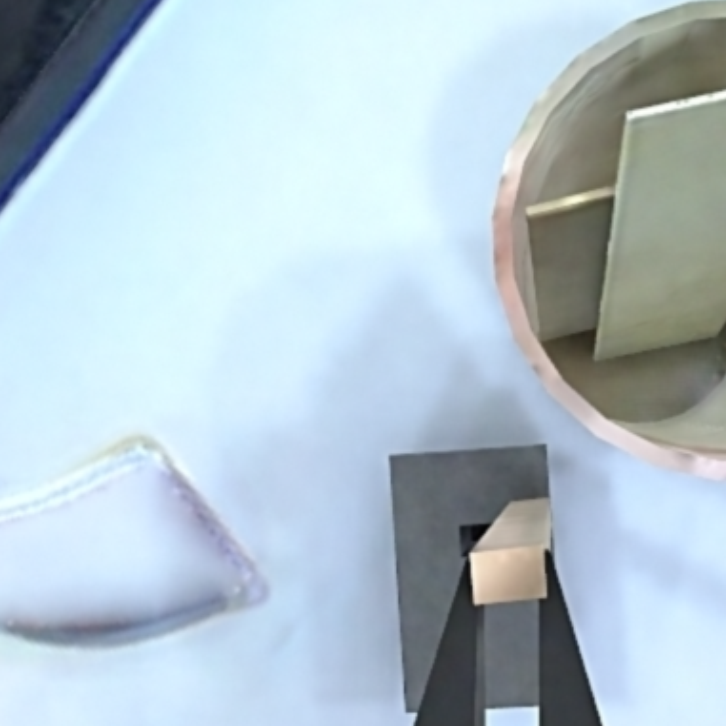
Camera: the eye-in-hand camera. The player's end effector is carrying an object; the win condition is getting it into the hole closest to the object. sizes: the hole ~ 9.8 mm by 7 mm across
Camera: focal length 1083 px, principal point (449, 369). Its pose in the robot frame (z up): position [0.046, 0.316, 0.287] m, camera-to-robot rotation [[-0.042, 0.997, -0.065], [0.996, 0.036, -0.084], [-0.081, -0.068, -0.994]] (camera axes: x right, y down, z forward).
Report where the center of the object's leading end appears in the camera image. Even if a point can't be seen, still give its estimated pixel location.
(531, 513)
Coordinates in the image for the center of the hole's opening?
(481, 540)
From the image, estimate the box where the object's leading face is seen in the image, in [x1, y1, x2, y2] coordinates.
[509, 497, 552, 529]
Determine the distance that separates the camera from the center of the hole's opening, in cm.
24.4 cm
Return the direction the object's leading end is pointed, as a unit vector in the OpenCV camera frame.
[0.10, 0.07, 0.99]
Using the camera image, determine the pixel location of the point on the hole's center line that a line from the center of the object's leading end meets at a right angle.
(480, 541)
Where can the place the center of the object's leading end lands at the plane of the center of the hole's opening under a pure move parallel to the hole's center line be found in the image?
(531, 512)
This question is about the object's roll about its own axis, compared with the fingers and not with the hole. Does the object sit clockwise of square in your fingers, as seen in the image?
No
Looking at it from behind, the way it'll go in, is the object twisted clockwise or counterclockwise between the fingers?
counterclockwise
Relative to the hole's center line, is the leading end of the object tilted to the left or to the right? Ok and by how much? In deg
right, 1°
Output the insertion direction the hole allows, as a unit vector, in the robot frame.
[0.00, 0.00, -1.00]
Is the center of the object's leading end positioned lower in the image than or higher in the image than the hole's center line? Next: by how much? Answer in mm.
higher, 6.2 mm
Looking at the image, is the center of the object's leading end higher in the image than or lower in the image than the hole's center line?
higher
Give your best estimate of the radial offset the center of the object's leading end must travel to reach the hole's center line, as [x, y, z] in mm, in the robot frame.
[6.6, -10.8, 0.0]
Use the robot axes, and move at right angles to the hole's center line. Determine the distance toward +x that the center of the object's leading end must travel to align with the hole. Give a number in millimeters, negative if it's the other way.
6.6
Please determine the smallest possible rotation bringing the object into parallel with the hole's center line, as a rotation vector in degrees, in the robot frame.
[-1, 0, 0]
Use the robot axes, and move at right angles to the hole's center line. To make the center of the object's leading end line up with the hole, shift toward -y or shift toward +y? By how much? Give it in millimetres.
-y, 10.8 mm
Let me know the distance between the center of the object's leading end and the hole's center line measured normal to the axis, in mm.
12.6 mm
